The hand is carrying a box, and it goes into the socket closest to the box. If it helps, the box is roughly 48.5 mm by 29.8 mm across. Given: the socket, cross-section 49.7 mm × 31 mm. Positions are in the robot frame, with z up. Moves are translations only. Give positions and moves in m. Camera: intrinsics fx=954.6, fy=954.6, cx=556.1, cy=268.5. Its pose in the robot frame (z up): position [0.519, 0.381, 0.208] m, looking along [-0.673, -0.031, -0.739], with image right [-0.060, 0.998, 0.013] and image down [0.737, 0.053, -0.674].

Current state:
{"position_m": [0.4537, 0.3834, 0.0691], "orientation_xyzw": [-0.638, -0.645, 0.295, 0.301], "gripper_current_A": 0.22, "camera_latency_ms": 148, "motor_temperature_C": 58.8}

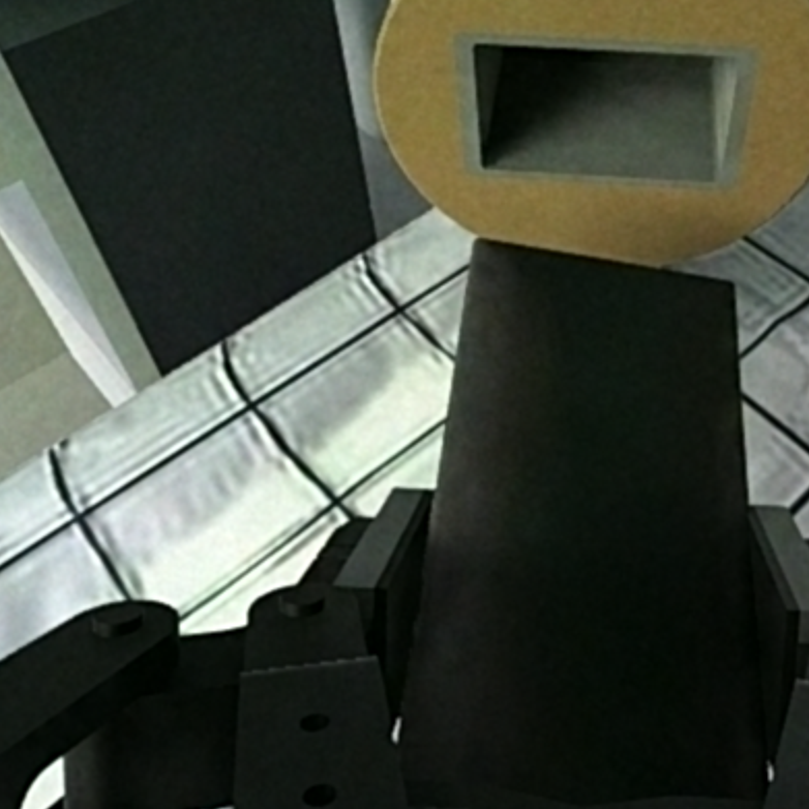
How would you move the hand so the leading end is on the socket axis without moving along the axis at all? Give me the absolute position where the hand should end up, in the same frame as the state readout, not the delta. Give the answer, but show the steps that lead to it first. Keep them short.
Now at [0.4537, 0.3834, 0.0691]
Move by [0.0000, -0.0002, 0.0213]
x: 0.4537 + 0.0000 = 0.4537
y: 0.3834 - 0.0002 = 0.3832
z: 0.0691 + 0.0213 = 0.0904
Answer: [0.4537, 0.3832, 0.0904]
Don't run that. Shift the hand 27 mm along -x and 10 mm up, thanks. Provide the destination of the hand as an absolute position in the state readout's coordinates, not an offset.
[0.4267, 0.3834, 0.0791]
